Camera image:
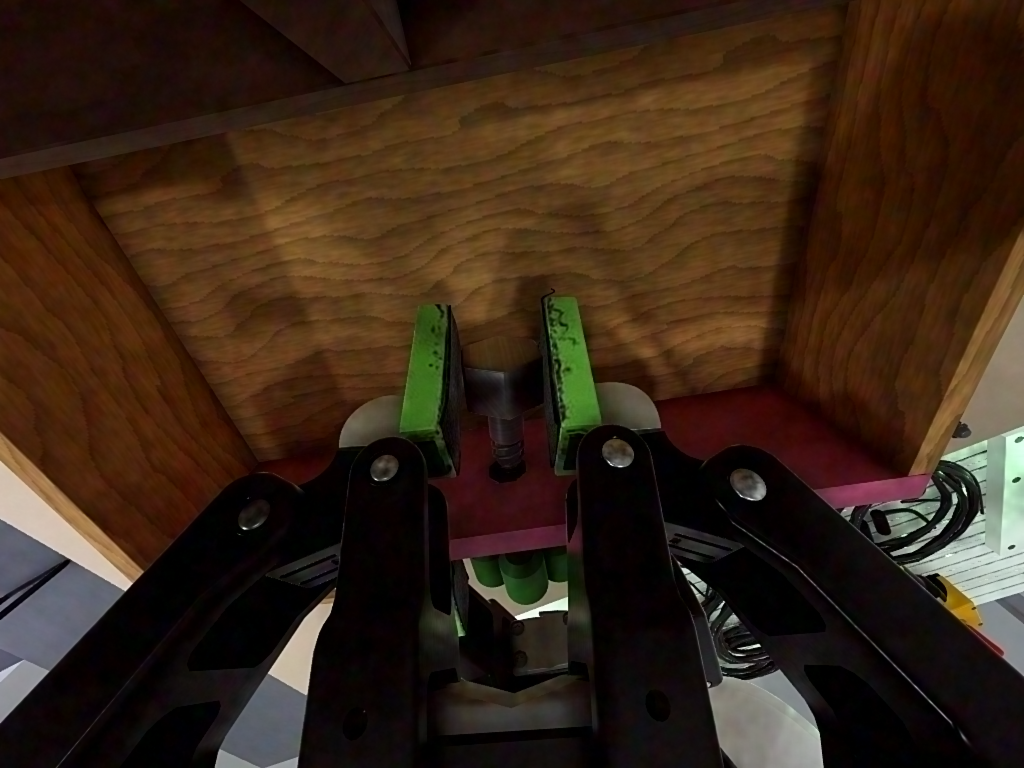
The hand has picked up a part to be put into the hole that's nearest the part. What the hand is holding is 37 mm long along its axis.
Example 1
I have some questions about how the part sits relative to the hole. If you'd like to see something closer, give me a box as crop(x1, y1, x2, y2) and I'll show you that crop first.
crop(420, 360, 580, 520)
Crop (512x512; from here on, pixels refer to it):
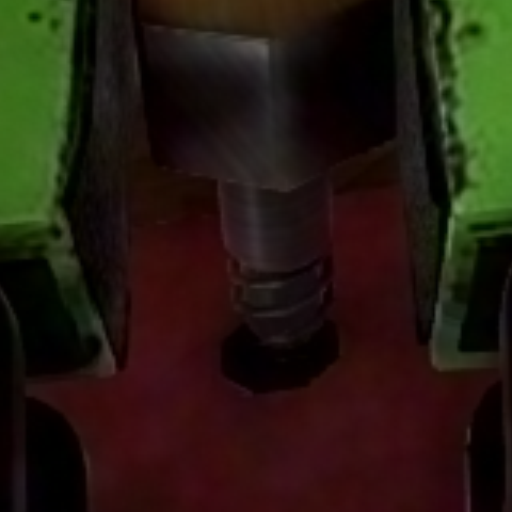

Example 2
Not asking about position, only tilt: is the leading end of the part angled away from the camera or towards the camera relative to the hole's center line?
away

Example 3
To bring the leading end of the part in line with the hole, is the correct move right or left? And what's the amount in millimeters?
left, 0.9 mm

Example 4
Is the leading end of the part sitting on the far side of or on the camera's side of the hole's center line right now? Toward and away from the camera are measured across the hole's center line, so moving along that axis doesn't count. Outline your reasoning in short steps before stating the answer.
Leading end at [285, 332], hole at [278, 342]
Gap along the axis ≈ 2.4 mm
Pushed straight in, it lands at [290, 351]
Its miss has a component of 11.3 px towards the camera
Scale that way ≈ 7.0 px/mm
Offset = 11.3 / 7.0 = 1.6 mm
=> camera's side
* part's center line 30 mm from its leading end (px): [264, 49]
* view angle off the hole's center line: 50°
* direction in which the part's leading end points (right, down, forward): [0.06, 0.87, 0.48]
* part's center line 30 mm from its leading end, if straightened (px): [223, 51]
